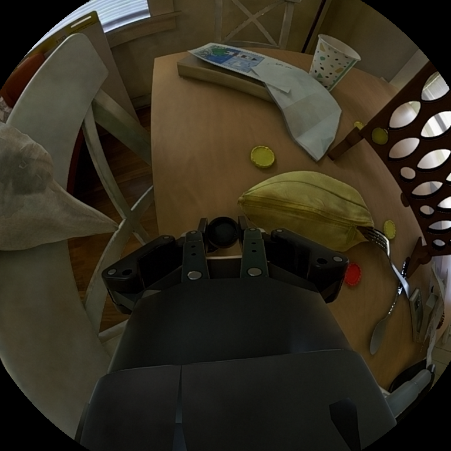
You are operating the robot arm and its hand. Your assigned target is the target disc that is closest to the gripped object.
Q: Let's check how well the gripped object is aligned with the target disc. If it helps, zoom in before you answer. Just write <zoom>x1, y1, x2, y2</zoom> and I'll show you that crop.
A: <zoom>180, 170, 280, 270</zoom>
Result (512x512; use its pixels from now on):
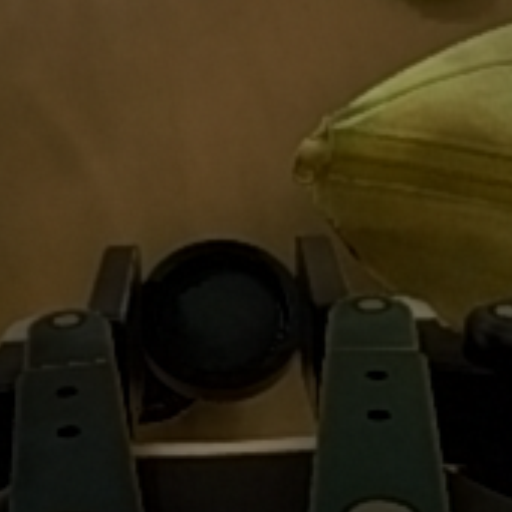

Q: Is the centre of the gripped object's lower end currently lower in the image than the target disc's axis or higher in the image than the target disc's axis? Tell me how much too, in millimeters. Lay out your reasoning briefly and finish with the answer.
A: Bottom at (220, 328), target disc at (142, 352)
Gap along the axis ≈ 26.1 mm
Pushed straight on, it lands at (217, 341)
Its miss has a component of 11.6 px toward the top of the picture
Scale that way ≈ 4.54 px/mm
Offset = 11.6 / 4.54 = 2.6 mm
Final answer: higher, 2.6 mm

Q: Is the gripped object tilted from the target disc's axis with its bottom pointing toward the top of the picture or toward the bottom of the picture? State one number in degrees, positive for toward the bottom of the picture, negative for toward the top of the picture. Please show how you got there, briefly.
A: Bottom at (220, 328)
10 mm back along its center line: (221, 303)
If it were straight, that would be at (222, 321)
The difference has a component of 18.6 px toward the top of the picture
At about 5.47 px/mm, that's 18.6 / 5.47 = 3.4 mm
Its rear end leans asin(3.4 / 10) = 20° that way, so its bottom points toward the bottom of the picture
Final answer: 20

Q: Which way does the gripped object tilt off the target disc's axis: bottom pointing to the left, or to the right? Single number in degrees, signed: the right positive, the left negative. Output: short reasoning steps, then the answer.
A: Bottom at (220, 328)
10 mm back along its center line: (221, 303)
If it were straight, that would be at (222, 321)
The difference has a component of 1.0 px to the left
At about 5.55 px/mm, that's 1.0 / 5.55 = 0.2 mm
Its rear end leans asin(0.2 / 10) = 1° that way, so its bottom points to the right
Final answer: 1
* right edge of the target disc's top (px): (214, 353)
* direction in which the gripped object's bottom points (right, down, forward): [-0.02, 0.49, 0.87]
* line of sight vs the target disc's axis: 6 deg
